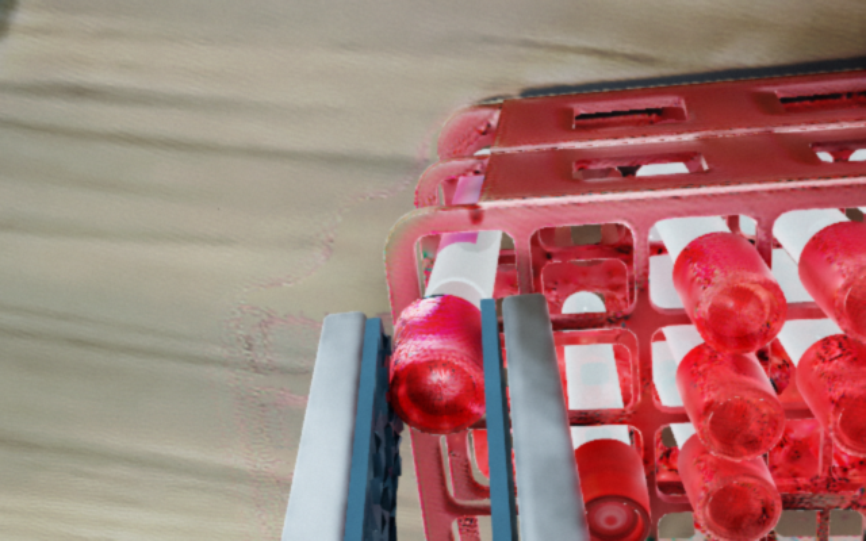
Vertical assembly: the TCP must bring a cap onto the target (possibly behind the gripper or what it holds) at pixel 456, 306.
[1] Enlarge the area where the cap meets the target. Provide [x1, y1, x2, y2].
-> [330, 160, 600, 430]
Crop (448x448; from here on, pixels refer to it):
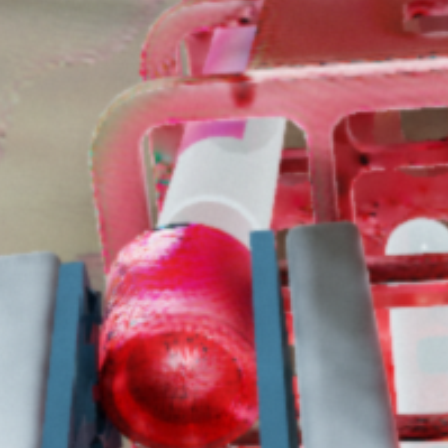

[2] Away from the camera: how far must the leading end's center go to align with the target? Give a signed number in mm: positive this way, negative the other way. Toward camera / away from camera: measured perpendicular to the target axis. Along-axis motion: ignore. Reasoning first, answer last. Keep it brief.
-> Leading end at (186, 292), target at (210, 243)
Gap along the axis ≈ 18.3 mm
Pushed straight on, it lands at (208, 205)
Its miss has a component of 36.7 px nearer to the camera
Scale that way ≈ 8.86 px/mm
Offset = 36.7 / 8.86 = 4.1 mm
Answer: 4.1

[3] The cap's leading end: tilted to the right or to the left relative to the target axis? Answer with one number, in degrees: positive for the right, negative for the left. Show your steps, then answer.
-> Leading end at (186, 292)
10 mm back along its center line: (183, 349)
If it were straight, that would be at (172, 348)
The difference has a component of 11.5 px to the right
At about 11.84 px/mm, that's 11.5 / 11.84 = 1.0 mm
Its back end leans asin(1.0 / 10) = 6° that way, so its leading end points to the left
Answer: -6
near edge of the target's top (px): (222, 194)
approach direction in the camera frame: [0.13, -0.42, 0.90]
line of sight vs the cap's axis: 29 degrees
